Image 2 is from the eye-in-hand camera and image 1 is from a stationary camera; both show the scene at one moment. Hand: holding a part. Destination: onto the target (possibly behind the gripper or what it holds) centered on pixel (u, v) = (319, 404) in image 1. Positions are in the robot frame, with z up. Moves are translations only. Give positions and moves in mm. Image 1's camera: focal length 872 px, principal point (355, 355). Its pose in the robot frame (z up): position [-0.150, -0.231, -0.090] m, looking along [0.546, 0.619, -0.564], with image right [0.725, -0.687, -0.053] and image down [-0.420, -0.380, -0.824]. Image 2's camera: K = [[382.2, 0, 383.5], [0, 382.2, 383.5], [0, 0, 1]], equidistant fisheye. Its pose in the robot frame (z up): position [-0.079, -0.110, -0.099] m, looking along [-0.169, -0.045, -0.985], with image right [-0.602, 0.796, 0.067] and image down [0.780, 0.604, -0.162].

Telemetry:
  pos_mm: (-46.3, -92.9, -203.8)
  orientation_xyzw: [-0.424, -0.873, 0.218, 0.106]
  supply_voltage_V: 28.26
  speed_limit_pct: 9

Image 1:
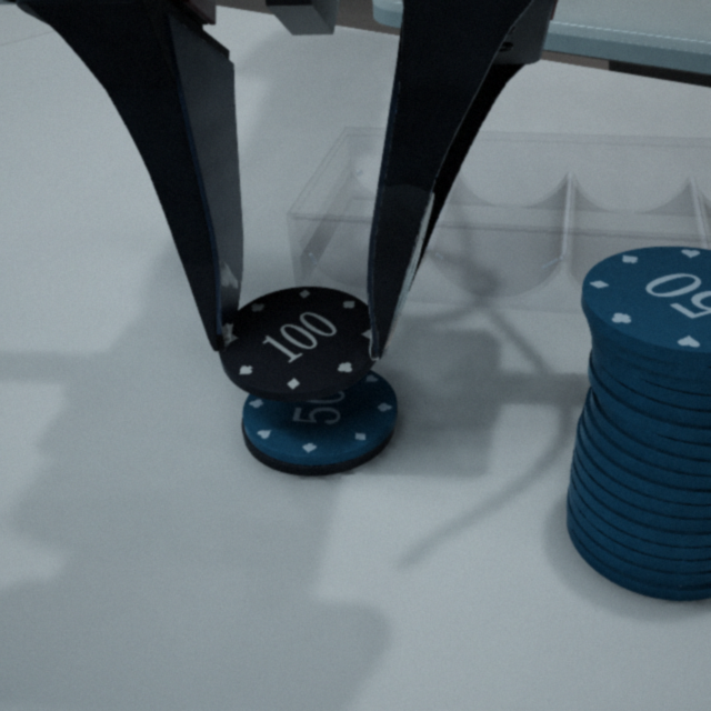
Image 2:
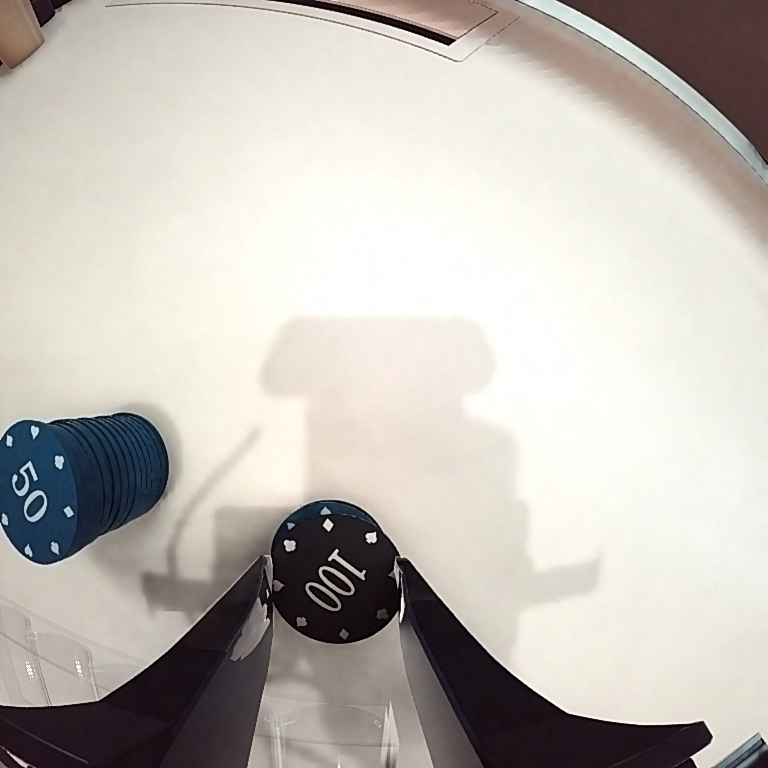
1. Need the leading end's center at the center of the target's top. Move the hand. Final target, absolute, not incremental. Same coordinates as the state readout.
(-44.7, -96.0, -221.0)
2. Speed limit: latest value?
9%
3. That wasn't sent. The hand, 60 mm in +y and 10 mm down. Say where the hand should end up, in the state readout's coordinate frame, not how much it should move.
(-46.3, -32.9, -213.8)
